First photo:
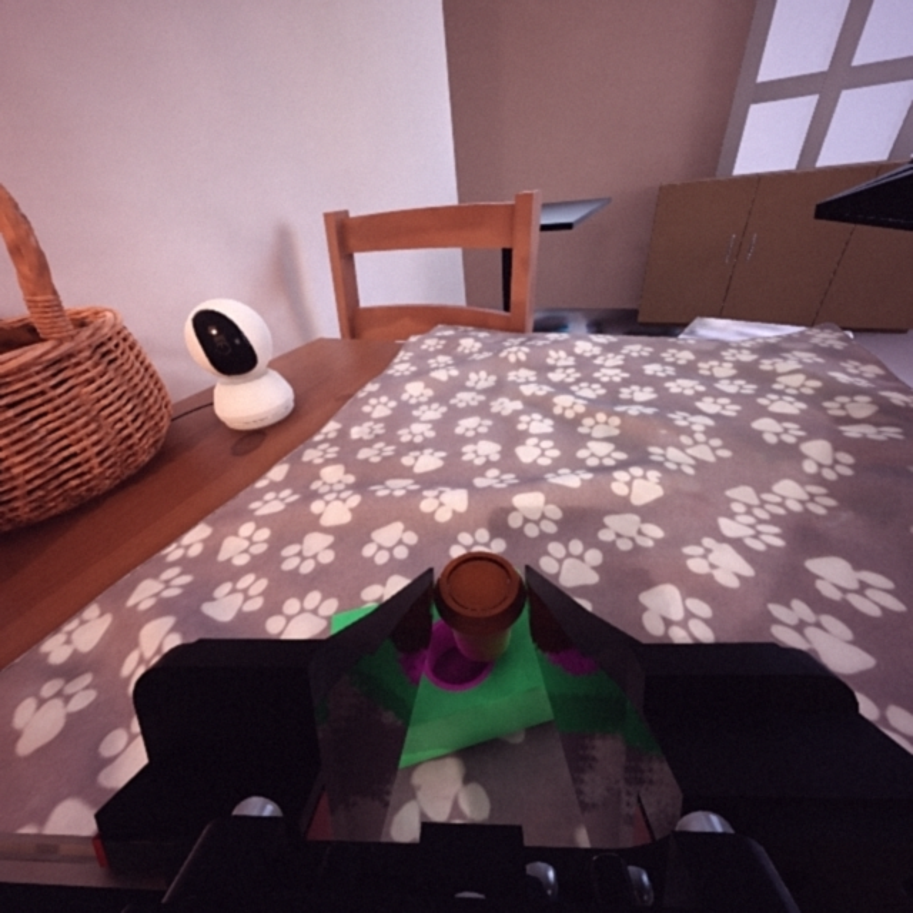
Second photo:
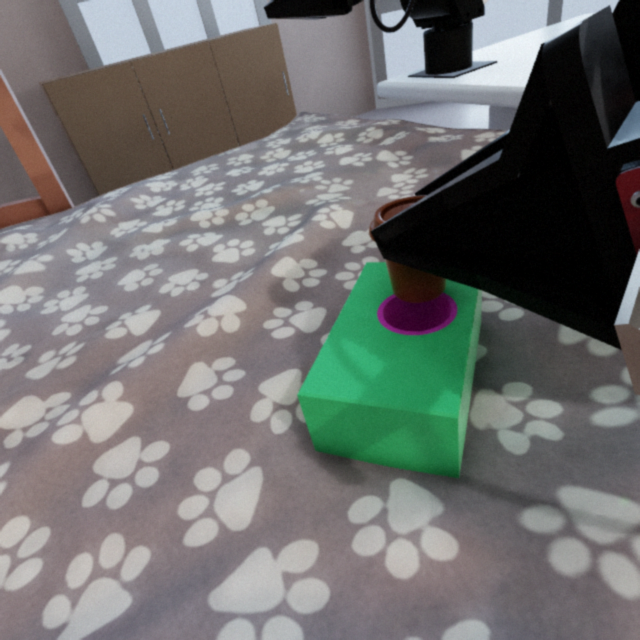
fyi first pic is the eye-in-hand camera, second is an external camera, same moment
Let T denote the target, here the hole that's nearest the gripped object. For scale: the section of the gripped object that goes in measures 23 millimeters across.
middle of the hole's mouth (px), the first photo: (457, 649)
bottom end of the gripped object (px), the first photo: (482, 637)
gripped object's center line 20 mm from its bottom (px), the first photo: (480, 604)
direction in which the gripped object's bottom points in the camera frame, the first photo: [0.08, 0.83, 0.55]
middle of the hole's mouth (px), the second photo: (416, 310)
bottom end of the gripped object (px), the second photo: (419, 290)
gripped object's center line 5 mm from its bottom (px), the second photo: (418, 278)
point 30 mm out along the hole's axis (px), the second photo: (410, 236)
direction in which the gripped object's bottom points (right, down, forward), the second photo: [0.21, 0.80, 0.56]
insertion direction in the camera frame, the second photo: [0.19, 0.79, 0.58]
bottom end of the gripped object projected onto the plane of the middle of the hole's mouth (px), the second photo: (419, 294)
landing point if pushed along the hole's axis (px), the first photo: (482, 640)
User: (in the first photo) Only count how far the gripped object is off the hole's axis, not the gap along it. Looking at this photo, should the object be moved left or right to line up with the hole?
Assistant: It should be moved left.
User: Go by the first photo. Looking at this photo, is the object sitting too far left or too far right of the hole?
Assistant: It's sitting too far right.
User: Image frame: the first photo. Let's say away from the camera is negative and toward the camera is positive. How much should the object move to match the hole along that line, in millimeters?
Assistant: +1.9 mm
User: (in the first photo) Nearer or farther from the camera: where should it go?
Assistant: nearer
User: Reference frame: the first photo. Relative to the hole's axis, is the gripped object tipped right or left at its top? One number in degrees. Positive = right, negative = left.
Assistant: 1
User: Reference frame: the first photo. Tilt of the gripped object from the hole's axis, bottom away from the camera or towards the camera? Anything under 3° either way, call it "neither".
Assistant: neither
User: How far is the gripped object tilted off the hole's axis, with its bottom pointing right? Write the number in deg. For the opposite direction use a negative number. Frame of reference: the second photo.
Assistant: 1
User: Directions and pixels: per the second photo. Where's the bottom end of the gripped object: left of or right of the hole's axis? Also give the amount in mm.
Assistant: 1.6 mm right
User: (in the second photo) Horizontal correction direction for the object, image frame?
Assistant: left
